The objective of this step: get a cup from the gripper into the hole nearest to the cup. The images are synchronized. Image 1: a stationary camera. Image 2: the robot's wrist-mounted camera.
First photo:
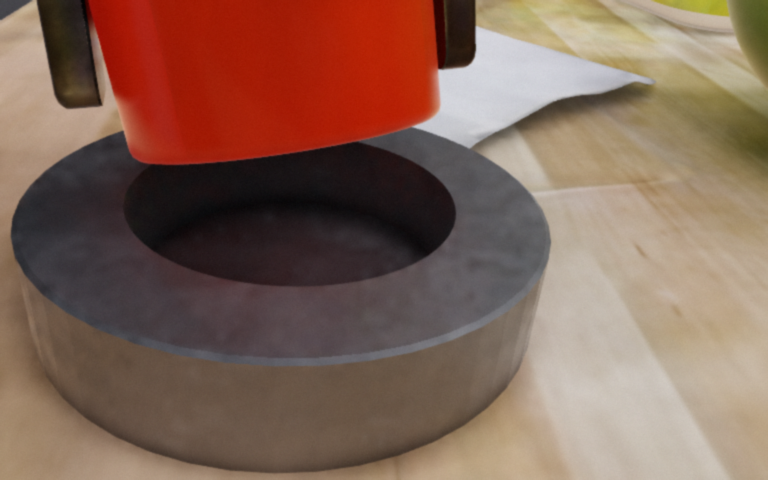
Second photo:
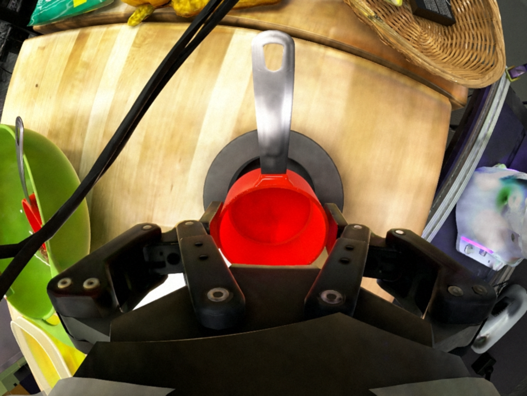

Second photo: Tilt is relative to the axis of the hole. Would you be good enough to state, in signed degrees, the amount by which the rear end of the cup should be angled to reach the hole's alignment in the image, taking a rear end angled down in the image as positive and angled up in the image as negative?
-18°

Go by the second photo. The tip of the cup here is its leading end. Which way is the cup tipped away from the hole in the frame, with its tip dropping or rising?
rising

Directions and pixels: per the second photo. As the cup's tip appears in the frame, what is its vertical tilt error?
Tip tilted up

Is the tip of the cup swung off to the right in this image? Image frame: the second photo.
No.

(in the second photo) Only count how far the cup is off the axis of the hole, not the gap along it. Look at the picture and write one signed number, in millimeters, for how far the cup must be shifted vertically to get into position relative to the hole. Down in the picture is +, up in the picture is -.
-4.3 mm

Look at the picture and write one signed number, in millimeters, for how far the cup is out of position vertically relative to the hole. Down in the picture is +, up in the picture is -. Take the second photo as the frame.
+4.3 mm

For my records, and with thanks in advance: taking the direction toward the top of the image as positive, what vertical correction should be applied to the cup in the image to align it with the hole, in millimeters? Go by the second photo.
+4.3 mm
